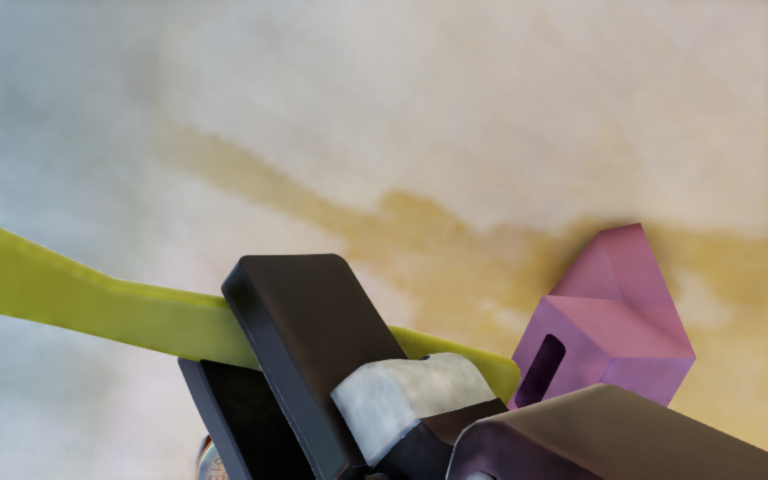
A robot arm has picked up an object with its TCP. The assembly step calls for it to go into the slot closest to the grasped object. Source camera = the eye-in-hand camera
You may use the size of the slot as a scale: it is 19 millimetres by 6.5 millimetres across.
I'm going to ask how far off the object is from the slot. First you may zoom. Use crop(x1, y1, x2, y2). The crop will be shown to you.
crop(440, 280, 640, 480)
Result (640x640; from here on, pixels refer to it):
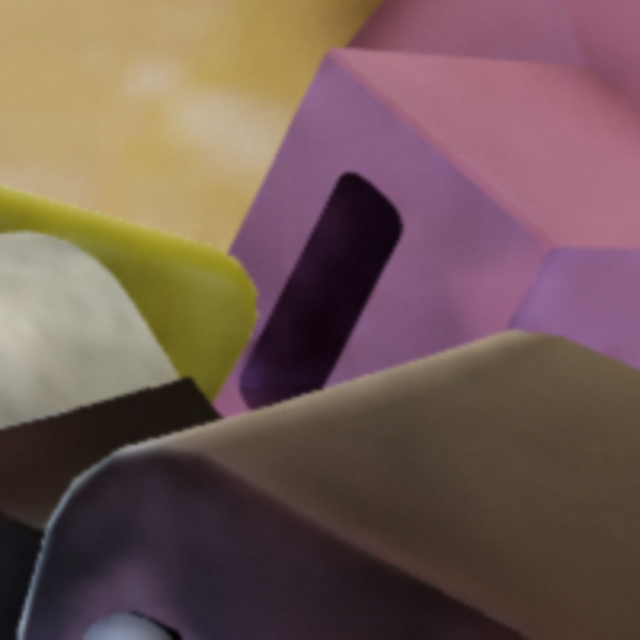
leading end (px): (225,362)
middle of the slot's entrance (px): (317,308)
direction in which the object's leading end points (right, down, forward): [0.84, 0.27, 0.47]
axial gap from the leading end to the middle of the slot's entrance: 10.8 mm
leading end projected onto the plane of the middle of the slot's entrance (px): (347,358)
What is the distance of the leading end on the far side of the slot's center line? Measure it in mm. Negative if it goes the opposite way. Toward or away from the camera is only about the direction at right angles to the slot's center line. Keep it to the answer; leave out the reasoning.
-2.3
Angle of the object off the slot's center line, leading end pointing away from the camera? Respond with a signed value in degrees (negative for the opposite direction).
-2
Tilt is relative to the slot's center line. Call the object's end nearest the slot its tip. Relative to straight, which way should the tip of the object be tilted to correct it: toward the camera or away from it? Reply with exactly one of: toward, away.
away
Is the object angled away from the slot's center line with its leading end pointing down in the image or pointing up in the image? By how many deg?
down, 11 degrees
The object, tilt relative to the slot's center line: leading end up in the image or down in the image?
down
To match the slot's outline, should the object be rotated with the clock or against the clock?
with
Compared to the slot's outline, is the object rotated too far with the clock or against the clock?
against
